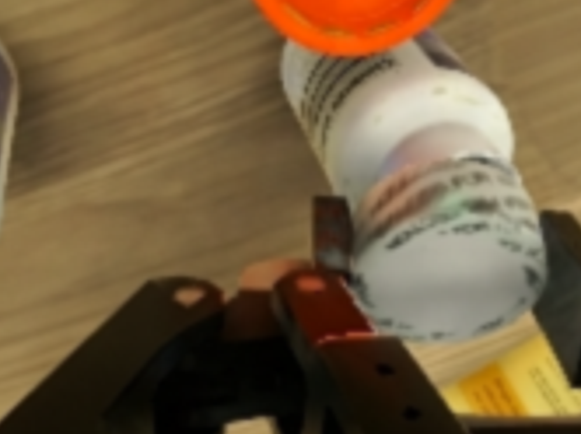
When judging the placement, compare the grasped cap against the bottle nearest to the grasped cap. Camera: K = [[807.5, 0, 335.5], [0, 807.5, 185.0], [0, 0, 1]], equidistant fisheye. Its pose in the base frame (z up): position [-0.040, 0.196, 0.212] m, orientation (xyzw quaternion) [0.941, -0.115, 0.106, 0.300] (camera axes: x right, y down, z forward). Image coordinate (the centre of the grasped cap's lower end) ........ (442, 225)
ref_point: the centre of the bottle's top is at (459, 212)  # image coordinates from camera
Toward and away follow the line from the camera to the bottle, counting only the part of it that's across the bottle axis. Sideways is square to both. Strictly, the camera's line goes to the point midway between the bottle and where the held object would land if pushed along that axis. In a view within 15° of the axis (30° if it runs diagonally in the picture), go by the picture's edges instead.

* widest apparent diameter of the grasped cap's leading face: 183 px
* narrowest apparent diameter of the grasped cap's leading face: 129 px
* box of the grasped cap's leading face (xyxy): [351, 155, 533, 285]
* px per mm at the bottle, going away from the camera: 3.3
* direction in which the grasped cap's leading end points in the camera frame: [0.00, -0.67, 0.74]
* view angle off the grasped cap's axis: 46 degrees
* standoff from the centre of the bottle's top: 7 mm
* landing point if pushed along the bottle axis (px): (430, 206)
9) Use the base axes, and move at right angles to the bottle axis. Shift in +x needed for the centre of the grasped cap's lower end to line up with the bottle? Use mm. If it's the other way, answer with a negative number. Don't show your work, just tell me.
7
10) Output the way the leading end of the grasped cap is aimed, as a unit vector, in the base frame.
[0.28, 0.10, -0.95]
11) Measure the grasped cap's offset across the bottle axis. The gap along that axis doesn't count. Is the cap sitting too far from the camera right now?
No
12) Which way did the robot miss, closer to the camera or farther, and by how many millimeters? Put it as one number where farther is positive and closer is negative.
-6 mm
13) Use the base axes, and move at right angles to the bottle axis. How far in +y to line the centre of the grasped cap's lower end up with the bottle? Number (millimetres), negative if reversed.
-4
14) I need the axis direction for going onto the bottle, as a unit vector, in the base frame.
[0.00, 0.00, -1.00]
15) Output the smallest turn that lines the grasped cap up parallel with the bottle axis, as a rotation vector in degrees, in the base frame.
[-6, 16, 0]
